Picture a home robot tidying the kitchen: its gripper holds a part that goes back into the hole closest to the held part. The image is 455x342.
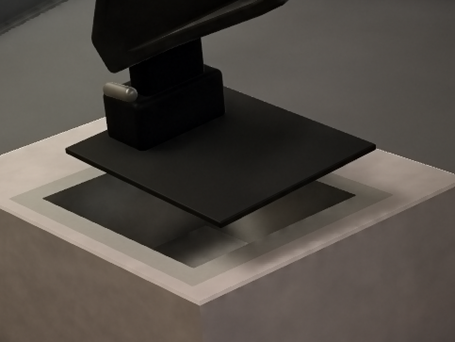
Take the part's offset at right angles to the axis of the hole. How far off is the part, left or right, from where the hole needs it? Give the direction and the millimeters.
7.7 mm right

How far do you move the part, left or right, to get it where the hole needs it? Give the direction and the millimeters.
7.7 mm left

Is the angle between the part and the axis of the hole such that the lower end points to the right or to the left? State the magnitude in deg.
Right, 1°

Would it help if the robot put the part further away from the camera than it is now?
Yes

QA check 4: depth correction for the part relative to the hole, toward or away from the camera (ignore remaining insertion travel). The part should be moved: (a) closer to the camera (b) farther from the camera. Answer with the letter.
b

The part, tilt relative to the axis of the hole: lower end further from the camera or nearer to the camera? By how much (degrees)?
Further, 4°

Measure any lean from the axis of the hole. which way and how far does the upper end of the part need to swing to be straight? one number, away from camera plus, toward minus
+4°

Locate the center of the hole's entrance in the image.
(195, 196)

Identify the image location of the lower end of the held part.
(217, 151)

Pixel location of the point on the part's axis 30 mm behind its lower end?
(208, 58)

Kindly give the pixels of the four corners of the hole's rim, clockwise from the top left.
(41, 198), (197, 137), (356, 195), (193, 268)

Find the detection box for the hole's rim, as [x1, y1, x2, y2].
[41, 137, 356, 268]

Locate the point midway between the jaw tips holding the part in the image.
(128, 34)

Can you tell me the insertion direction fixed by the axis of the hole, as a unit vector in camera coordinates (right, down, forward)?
[0.10, 0.92, 0.39]

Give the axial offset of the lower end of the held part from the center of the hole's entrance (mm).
14.9 mm

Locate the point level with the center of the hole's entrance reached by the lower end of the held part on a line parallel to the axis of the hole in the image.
(221, 198)

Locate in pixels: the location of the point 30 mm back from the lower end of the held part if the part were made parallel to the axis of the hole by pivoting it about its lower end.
(208, 55)

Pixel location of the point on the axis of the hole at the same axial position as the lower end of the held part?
(191, 150)
